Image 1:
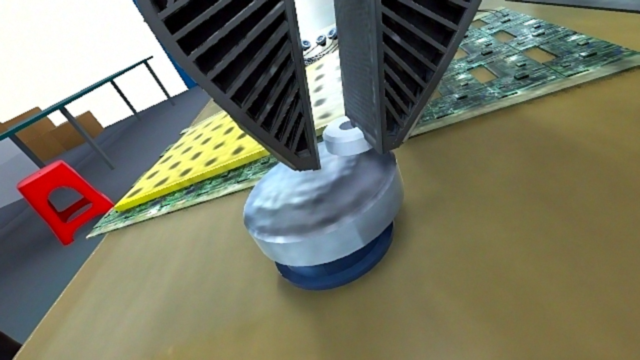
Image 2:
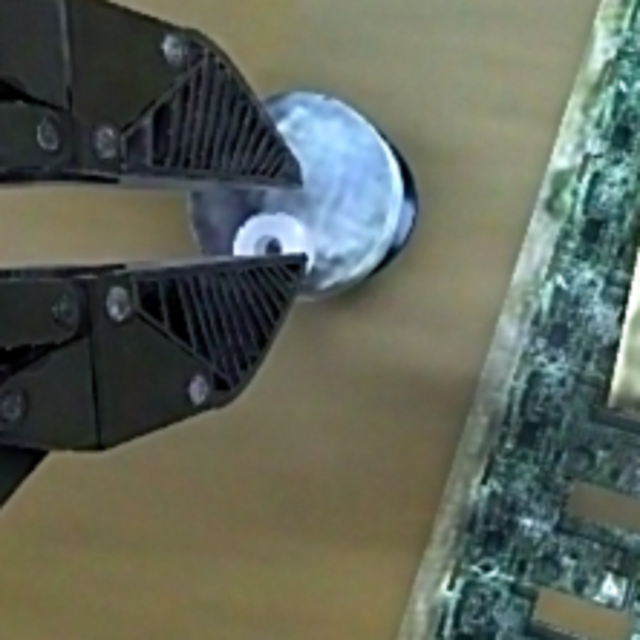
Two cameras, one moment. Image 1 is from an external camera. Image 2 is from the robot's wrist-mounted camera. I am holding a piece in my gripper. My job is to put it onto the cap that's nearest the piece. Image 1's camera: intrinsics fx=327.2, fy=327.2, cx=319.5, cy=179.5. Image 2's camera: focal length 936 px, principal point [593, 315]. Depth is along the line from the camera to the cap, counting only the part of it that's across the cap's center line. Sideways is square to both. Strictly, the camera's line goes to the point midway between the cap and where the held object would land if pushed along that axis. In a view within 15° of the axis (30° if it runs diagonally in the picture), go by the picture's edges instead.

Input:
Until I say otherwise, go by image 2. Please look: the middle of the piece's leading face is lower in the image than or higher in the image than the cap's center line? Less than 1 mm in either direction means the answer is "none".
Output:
lower

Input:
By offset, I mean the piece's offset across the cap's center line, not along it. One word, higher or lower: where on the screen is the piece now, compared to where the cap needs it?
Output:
lower

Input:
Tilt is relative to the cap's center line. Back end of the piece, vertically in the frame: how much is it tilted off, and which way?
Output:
6.1°, down

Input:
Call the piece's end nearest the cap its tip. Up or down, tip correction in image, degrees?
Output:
Down 6.1°

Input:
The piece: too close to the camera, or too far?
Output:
Too close

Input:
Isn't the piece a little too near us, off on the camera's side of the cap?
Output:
Yes
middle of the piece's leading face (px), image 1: [353, 140]
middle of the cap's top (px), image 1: [314, 179]
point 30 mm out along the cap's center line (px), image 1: [266, 80]
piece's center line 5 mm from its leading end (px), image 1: [349, 124]
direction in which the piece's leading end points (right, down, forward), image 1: [0.27, 0.81, 0.52]
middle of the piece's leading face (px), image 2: [278, 251]
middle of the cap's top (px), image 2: [286, 191]
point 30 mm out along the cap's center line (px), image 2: [220, 148]
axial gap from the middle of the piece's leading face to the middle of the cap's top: 5 mm
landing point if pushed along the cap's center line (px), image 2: [288, 256]
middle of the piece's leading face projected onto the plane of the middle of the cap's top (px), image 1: [359, 155]
